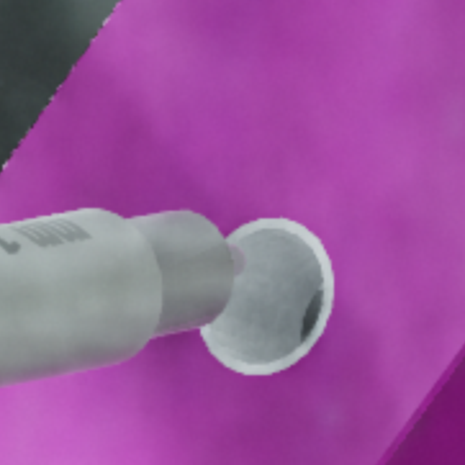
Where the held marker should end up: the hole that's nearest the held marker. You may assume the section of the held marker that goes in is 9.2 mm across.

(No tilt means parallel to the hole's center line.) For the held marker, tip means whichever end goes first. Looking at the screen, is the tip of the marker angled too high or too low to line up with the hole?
Too high
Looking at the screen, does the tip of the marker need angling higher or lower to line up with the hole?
Lower
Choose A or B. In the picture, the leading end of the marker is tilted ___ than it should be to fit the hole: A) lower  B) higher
B
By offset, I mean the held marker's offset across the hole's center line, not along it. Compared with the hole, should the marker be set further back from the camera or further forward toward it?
Further back
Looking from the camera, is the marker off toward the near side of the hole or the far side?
Near side
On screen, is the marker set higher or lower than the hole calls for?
higher
